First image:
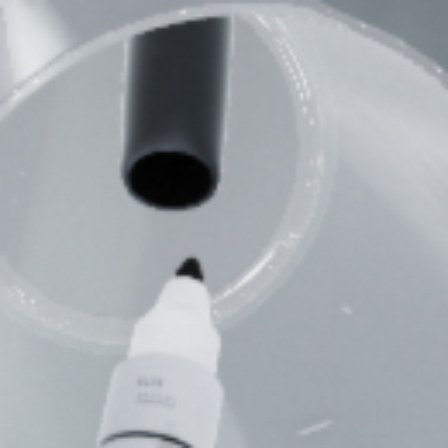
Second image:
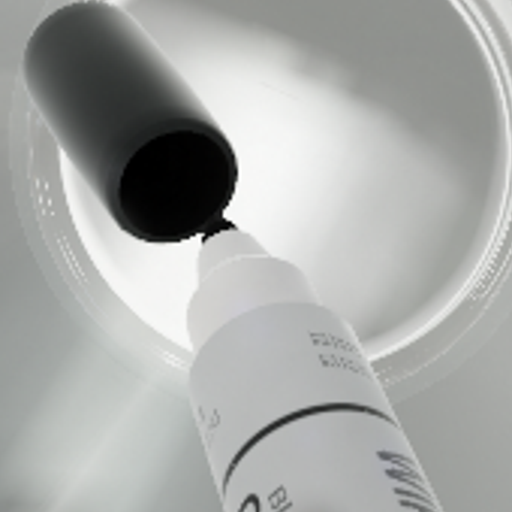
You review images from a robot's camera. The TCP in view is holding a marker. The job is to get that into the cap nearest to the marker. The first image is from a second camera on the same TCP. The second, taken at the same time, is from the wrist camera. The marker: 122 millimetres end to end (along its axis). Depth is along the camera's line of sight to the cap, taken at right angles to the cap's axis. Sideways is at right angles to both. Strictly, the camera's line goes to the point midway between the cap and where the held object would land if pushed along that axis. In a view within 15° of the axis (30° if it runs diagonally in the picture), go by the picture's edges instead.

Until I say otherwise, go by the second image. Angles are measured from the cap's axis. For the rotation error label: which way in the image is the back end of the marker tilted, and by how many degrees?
Left, 9°
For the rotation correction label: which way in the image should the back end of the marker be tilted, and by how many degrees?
Right, 9°
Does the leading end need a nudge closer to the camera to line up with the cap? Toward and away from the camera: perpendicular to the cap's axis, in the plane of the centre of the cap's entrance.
No
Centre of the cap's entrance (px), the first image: (170, 180)
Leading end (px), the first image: (192, 259)
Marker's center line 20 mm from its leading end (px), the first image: (171, 364)
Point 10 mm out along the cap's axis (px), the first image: (167, 231)
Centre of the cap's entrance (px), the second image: (175, 184)
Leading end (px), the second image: (214, 220)
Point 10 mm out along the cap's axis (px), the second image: (205, 226)
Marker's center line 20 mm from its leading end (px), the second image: (263, 343)
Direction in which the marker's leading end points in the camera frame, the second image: [-0.24, -0.56, 0.79]
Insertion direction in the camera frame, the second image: [-0.36, -0.48, 0.80]
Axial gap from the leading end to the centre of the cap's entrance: 17 mm
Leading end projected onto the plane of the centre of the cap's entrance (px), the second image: (162, 150)
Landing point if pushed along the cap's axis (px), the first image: (197, 171)
